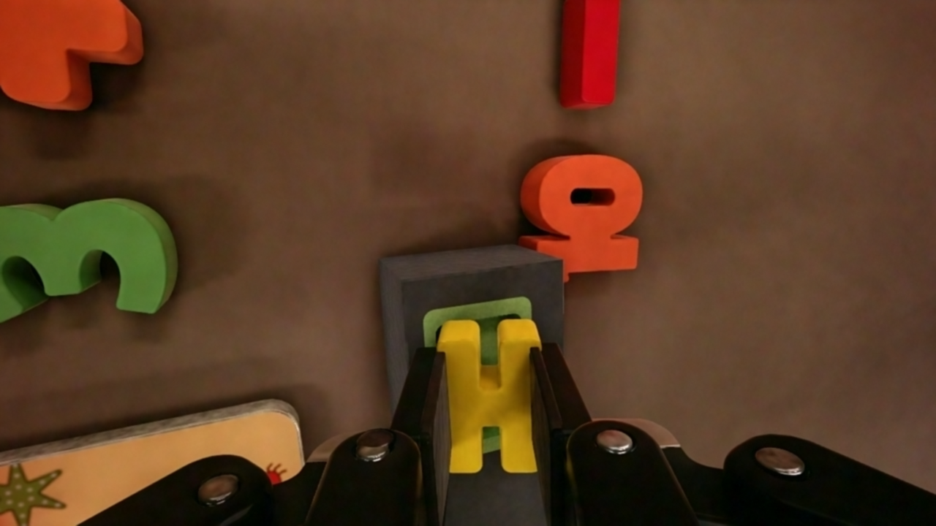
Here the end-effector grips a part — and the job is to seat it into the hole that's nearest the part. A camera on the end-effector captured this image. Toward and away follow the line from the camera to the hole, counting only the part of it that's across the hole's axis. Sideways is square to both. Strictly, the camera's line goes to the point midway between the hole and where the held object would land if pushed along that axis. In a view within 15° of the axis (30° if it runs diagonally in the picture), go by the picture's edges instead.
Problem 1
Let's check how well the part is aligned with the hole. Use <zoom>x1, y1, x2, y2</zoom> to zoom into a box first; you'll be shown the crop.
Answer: <zoom>360, 250, 610, 500</zoom>
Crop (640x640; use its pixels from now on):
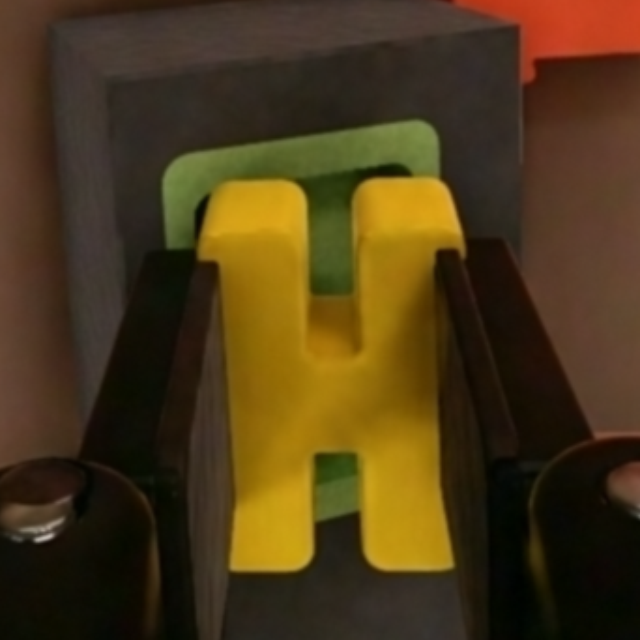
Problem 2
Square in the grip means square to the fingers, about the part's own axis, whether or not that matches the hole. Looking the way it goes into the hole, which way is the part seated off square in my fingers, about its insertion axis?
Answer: Clockwise
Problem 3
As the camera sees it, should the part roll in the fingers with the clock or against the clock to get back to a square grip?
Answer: against the clock
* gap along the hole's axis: 5.9 mm
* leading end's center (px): (333, 338)
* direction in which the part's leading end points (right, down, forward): [0.03, -0.21, 0.98]
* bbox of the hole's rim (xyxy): [192, 159, 421, 511]
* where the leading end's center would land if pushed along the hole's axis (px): (309, 314)
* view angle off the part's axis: 26°
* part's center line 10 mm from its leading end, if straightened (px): (377, 384)
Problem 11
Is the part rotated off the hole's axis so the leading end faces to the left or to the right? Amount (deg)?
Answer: 18° right
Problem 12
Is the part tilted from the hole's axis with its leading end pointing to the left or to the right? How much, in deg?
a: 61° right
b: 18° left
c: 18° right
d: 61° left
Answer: c
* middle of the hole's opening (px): (313, 334)
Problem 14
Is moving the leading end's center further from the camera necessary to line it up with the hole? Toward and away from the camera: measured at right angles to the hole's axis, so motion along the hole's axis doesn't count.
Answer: yes
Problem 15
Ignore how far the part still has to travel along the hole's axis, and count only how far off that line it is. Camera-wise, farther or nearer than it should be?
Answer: Nearer
